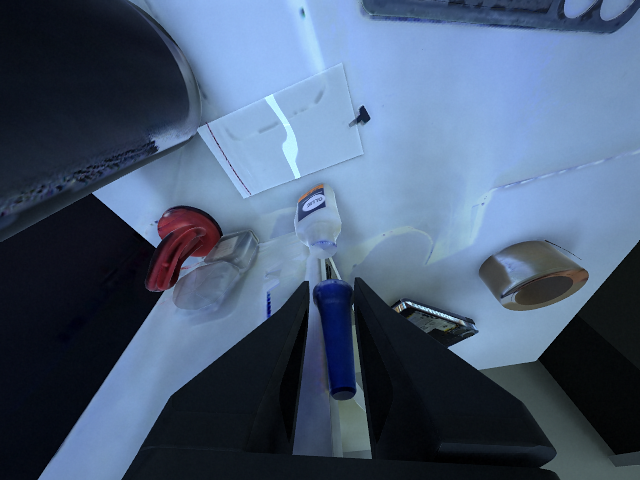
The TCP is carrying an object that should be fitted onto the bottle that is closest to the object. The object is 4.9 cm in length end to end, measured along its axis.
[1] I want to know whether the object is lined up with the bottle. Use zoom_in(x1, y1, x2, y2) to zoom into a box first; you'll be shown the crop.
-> zoom_in(200, 130, 480, 410)
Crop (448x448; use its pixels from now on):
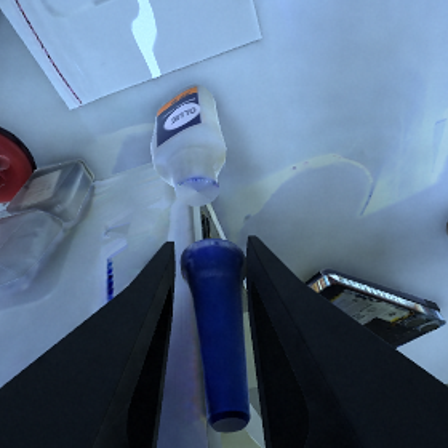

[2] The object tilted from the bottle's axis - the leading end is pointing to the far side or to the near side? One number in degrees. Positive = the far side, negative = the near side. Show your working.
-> If it were straight, the object would be seen about 54° from end-on
It's seen about 48° from end-on
Its back end leans 54 - 48 = 6° to the near side, so its leading end points to the far side
Answer: 6

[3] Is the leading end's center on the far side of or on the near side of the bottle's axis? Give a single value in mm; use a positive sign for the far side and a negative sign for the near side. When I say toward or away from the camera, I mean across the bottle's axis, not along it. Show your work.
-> Leading end at [212, 259], bottle at [197, 191]
Gap along the axis ≈ 27.9 mm
Pushed straight on, it lands at [206, 204]
Its miss has a component of 13.3 px to the far side
Scale that way ≈ 1.79 px/mm
Offset = 13.3 / 1.79 = 7.4 mm
Answer: 7.4

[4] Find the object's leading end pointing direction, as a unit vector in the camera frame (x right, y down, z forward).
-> [-0.03, -0.55, 0.84]

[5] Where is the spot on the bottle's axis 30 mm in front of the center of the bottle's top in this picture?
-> [202, 252]

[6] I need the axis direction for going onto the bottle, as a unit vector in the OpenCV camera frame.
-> [-0.04, -0.63, 0.78]
